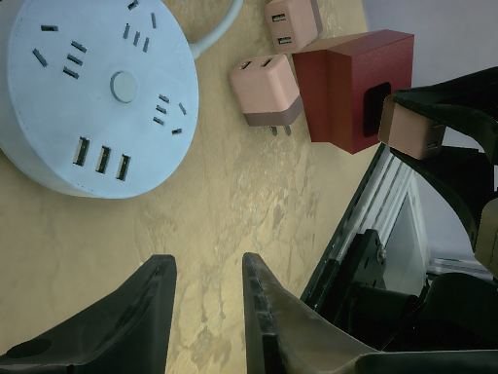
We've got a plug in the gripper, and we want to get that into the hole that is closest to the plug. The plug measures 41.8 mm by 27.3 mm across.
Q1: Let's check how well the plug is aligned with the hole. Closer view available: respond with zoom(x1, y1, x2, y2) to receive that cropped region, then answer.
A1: zoom(340, 30, 460, 150)
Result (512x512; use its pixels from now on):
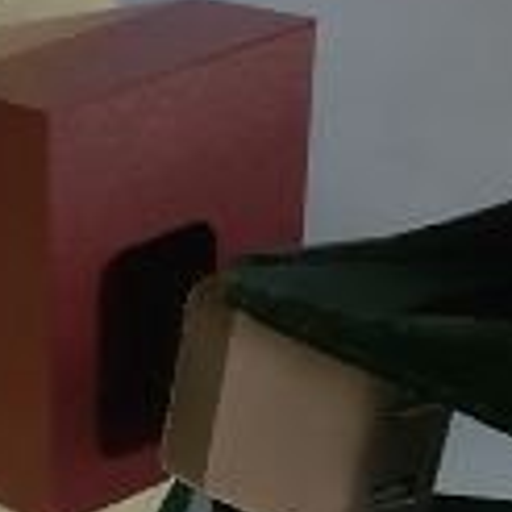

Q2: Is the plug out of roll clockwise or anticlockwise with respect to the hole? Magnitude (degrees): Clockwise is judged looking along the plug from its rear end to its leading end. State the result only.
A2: 9° clockwise

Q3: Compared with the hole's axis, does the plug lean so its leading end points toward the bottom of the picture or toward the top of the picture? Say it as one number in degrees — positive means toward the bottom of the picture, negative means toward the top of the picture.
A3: -1

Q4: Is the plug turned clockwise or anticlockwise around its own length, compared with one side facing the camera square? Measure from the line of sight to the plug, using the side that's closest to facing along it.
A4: Anticlockwise

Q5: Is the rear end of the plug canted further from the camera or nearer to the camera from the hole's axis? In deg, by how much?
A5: 1° further

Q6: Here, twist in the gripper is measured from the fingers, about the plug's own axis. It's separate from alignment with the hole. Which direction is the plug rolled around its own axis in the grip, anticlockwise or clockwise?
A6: Clockwise
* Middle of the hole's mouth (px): (156, 343)
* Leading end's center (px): (160, 342)
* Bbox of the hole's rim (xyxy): [97, 212, 218, 468]
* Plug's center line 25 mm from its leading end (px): (252, 381)
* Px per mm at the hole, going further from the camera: 3.3
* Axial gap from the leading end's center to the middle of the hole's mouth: 1.1 mm
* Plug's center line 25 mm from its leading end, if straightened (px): (253, 378)
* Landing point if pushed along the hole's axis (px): (156, 341)
